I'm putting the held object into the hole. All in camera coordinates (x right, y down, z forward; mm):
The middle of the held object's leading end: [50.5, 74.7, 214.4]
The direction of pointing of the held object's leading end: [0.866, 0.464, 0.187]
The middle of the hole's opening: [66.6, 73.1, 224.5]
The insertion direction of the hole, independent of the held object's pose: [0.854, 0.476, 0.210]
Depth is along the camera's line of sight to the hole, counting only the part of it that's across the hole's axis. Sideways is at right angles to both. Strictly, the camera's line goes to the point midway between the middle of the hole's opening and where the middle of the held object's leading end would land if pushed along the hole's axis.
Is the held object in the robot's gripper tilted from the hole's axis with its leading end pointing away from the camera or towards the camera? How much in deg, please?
1° towards
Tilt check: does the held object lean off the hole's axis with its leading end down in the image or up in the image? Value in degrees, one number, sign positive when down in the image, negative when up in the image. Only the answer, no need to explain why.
-1
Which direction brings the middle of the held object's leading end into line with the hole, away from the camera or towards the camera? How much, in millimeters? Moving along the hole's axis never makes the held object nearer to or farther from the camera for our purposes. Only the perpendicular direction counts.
5 mm away
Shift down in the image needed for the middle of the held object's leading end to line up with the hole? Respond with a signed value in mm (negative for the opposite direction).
-10
